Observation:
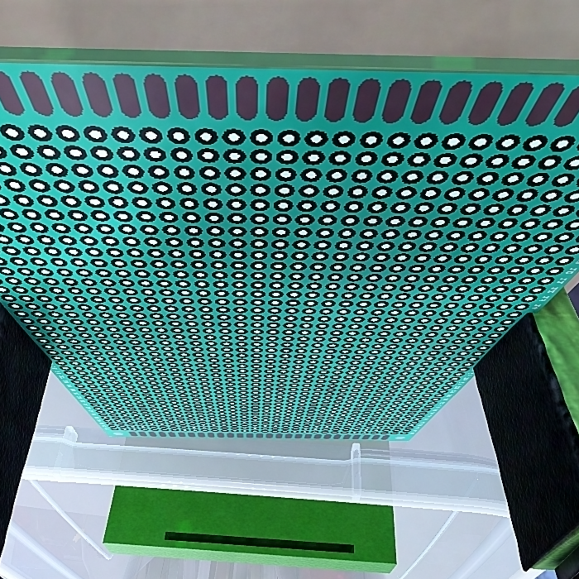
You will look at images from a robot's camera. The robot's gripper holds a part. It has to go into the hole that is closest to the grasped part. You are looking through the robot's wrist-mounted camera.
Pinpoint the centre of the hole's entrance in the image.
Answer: (258,542)
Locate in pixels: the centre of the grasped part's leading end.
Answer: (259,436)
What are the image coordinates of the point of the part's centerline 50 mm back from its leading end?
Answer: (262,369)
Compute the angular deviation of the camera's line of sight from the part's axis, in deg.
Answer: 14.3 degrees
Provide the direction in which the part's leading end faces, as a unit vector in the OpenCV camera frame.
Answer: [-0.02, 0.44, 0.90]
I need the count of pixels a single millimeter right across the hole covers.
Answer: 2.3
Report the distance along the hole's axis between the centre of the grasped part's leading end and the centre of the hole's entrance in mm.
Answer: Unclear when looking along the axis: probably 109 to 137 mm. A side view would settle it.
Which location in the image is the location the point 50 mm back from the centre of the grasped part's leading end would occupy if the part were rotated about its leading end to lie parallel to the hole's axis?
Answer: (259,329)
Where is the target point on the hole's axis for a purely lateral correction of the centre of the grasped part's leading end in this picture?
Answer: (258,426)
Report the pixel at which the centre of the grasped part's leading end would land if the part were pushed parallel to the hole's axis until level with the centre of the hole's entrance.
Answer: (259,549)
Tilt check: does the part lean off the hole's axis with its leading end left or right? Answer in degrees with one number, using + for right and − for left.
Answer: -0.9
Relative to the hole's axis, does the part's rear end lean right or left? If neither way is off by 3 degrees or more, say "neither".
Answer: neither
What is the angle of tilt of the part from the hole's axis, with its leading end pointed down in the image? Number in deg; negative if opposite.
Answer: -10.1
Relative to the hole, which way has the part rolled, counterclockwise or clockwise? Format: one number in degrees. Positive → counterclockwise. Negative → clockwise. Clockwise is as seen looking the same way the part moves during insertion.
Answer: 3.4
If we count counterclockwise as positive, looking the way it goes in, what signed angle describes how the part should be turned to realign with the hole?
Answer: -3.4°
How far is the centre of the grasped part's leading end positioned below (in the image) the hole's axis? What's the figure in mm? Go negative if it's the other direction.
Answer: 2.9
